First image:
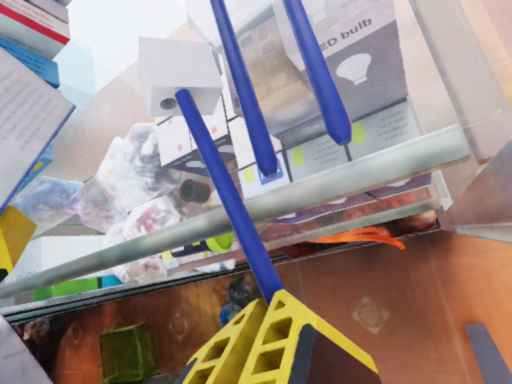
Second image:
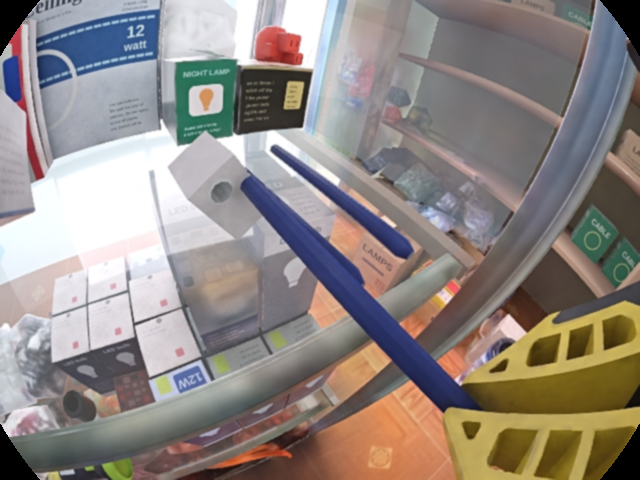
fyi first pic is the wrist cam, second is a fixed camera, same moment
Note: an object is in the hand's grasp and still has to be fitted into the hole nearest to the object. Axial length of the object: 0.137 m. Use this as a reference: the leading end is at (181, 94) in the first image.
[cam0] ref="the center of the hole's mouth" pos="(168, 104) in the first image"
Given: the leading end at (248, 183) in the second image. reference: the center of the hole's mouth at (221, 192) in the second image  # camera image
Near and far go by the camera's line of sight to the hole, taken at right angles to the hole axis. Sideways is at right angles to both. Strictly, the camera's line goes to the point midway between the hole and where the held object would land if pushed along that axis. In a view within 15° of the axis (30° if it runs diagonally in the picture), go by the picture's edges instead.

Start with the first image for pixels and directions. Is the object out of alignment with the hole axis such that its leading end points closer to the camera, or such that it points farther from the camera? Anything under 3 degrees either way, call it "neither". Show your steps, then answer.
Leading end at (181, 94)
50 mm back along its center line: (222, 181)
If it were straight, that would be at (208, 182)
The difference has a component of 4.4 px farther from the camera
At about 0.81 px/mm, that's 4.4 / 0.81 = 5.4 mm
Its back end leans asin(5.4 / 50) = 6° that way, so its leading end points closer to the camera
Final answer: Closer

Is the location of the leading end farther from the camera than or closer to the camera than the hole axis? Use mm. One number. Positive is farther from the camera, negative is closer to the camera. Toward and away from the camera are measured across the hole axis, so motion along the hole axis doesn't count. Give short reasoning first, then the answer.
The first image: leading end at (181, 94), hole at (168, 104)
The second image: leading end at (248, 183), hole at (221, 192)
Let g be the gap along the axis, d the offset away from the first image's camera, and s the offset to the right in the first image
s ≈ 7.8 mm
In the first image it looks -3.5 mm out along the axis: 0.79 g + 0.61 d - 0.02 s = -3.5
In the second image it looks 10.2 mm across the axis (right is positive): -0.94 d + 0.35 s = 10.2
Solving: g = 1.9 mm, d = -7.9 mm
Final answer: -7.9

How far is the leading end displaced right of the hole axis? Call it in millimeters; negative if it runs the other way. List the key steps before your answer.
Leading end at (181, 94), hole at (168, 104)
Gap along the axis ≈ 2.0 mm
Pushed straight in, it lands at (181, 90)
Its miss has a component of 15.4 px right
Scale that way ≈ 1.98 px/mm
Offset = 15.4 / 1.98 = 7.8 mm
Final answer: 7.8

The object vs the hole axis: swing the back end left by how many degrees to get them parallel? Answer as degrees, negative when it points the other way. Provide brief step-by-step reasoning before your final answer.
Leading end at (181, 94)
50 mm back along its center line: (222, 181)
If it were straight, that would be at (208, 182)
The difference has a component of 14.7 px right
At about 2.18 px/mm, that's 14.7 / 2.18 = 6.7 mm
Its back end leans asin(6.7 / 50) = 8° that way, so its leading end points left
Final answer: 8
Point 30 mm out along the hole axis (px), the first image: (182, 153)
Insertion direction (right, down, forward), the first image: [-0.31, -0.90, 0.30]
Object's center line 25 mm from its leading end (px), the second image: (285, 224)
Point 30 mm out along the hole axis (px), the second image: (262, 236)
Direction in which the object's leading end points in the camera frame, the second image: [-0.65, -0.68, 0.33]
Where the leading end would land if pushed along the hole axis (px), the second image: (246, 181)
